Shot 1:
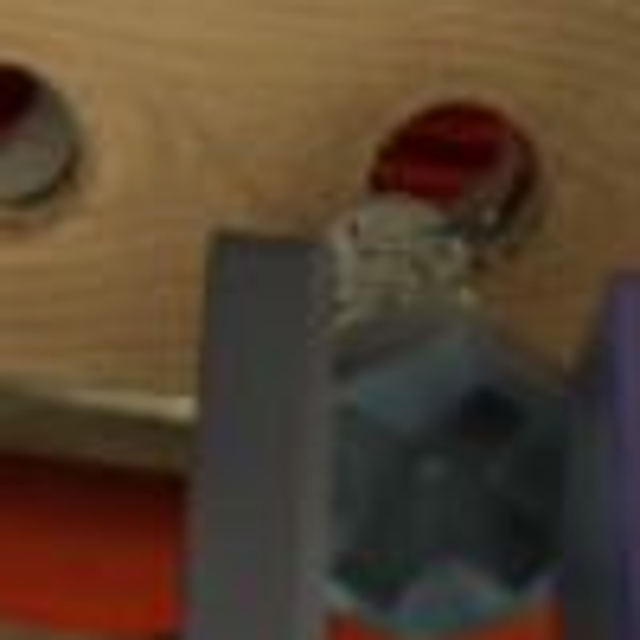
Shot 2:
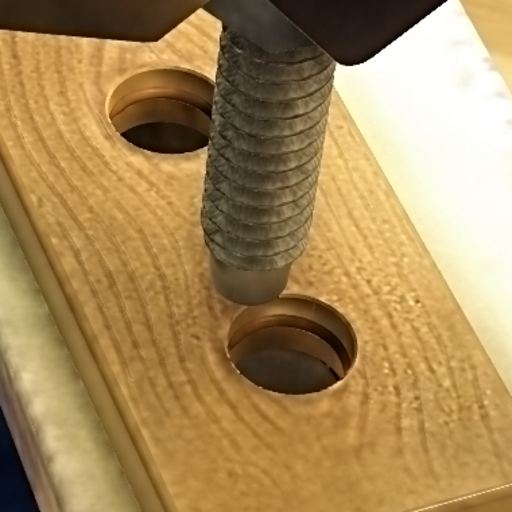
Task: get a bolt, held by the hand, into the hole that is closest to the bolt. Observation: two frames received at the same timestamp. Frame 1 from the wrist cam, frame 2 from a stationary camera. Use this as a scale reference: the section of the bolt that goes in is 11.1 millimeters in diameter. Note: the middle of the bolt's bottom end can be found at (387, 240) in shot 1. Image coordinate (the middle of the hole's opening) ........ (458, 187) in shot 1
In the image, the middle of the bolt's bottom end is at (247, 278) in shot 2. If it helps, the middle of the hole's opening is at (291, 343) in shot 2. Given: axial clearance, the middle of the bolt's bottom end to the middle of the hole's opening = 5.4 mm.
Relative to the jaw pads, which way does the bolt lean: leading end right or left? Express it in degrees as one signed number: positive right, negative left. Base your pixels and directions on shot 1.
0
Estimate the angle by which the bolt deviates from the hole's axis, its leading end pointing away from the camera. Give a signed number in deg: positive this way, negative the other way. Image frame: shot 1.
1
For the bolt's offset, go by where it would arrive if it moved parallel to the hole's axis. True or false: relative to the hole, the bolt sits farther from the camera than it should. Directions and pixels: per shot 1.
True
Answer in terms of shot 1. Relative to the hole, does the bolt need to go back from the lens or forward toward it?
Forward toward the lens, 1.6 mm.
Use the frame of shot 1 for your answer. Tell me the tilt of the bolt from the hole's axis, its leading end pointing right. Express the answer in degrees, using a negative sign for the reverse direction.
-1
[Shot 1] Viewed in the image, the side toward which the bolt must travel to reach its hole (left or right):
Right
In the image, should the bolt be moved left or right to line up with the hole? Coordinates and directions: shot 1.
Right
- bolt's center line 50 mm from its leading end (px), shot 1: (435, 495)
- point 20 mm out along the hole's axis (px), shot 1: (477, 267)
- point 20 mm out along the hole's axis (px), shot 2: (308, 213)
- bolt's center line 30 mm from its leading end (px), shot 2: (276, 72)
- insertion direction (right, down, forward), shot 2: [-0.12, 0.62, 0.78]
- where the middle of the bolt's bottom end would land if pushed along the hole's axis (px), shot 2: (244, 312)
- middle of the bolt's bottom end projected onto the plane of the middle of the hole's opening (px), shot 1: (384, 219)
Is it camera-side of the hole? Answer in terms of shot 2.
No.
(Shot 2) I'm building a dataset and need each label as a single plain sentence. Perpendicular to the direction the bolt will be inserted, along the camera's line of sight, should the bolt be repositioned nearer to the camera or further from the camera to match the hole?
It should be repositioned nearer to the camera.
